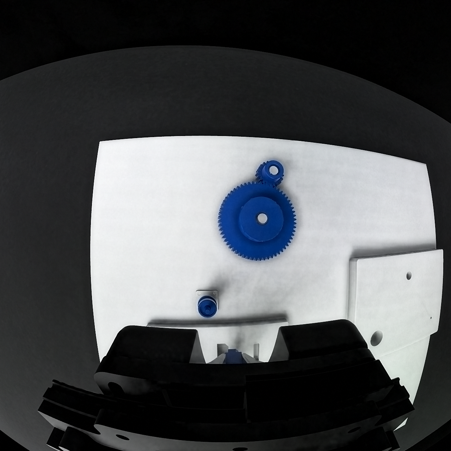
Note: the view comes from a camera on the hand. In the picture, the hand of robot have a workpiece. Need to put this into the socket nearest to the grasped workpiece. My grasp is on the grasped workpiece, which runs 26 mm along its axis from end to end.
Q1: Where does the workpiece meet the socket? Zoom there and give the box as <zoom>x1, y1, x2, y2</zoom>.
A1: <zoom>180, 310, 280, 410</zoom>
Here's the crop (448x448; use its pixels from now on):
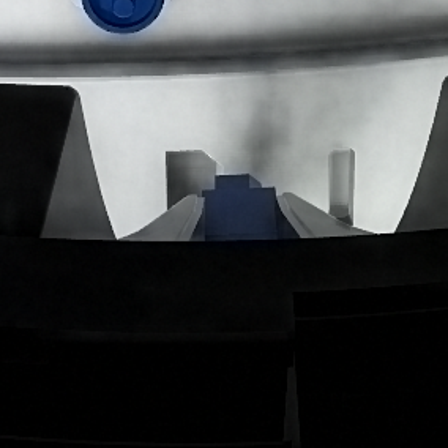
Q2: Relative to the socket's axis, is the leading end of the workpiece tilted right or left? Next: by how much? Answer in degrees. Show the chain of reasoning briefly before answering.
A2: Leading end at (239, 215)
10 mm back along its center line: (240, 241)
If it were straight, that would be at (247, 240)
The difference has a component of 6.2 px left
At about 6.05 px/mm, that's 6.2 / 6.05 = 1.0 mm
Its tail end leans asin(1.0 / 10) = 6° that way, so its leading end points right
=> right, 6°
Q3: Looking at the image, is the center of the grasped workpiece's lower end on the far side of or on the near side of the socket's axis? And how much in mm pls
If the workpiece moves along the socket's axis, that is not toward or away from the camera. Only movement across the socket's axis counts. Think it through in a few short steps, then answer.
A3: Leading end at (239, 215), socket at (194, 195)
Gap along the axis ≈ 8.4 mm
Pushed straight in, it lands at (234, 195)
Its miss has a component of 8.1 px to the far side
Scale that way ≈ 4.72 px/mm
Offset = 8.1 / 4.72 = 1.7 mm
=> far side, 1.7 mm
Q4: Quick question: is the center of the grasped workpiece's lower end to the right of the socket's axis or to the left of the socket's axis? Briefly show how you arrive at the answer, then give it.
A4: Leading end at (239, 215), socket at (194, 195)
Gap along the axis ≈ 8.4 mm
Pushed straight in, it lands at (234, 195)
Its miss has a component of 38.4 px right
Scale that way ≈ 5.52 px/mm
Offset = 38.4 / 5.52 = 7.0 mm
=> right
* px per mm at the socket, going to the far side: 4.7
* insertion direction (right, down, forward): [-0.09, 0.10, 0.99]
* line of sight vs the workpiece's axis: 28°
